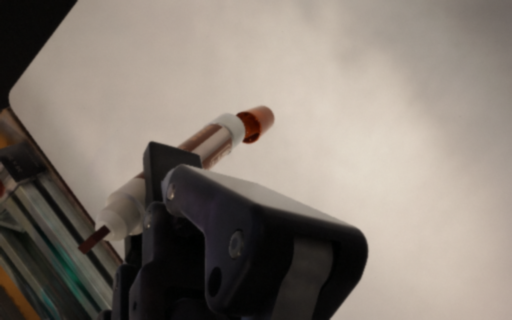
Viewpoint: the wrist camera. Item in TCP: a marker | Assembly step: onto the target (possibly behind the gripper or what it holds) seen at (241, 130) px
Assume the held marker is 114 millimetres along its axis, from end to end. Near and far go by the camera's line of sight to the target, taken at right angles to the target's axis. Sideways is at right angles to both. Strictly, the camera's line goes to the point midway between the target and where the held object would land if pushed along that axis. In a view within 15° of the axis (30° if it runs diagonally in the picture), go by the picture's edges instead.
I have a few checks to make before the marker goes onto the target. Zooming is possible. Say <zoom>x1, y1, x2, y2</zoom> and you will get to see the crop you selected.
<zoom>170, 70, 270, 170</zoom>
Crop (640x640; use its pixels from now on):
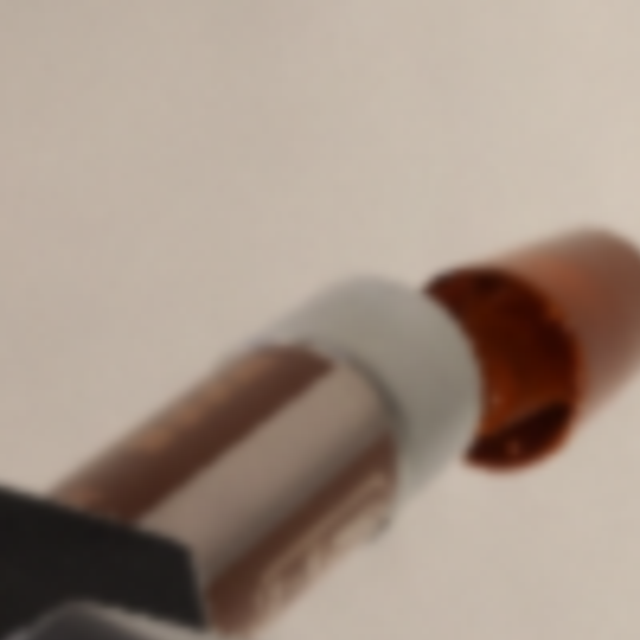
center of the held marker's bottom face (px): (379, 382)
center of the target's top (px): (459, 387)
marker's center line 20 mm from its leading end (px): (275, 466)
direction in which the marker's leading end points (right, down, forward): [0.34, -0.37, 0.87]
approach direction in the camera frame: [0.41, -0.32, 0.86]
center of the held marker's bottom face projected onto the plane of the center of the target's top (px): (435, 350)
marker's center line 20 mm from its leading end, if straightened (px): (256, 451)

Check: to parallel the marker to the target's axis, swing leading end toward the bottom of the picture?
yes

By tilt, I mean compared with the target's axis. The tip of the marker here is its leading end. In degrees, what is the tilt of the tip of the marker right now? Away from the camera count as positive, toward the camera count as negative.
+2.3°

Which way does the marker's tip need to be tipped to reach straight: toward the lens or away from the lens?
Toward the lens, by 2.3°.

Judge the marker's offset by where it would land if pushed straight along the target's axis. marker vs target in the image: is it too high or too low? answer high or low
high
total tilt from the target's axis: 5.2 degrees
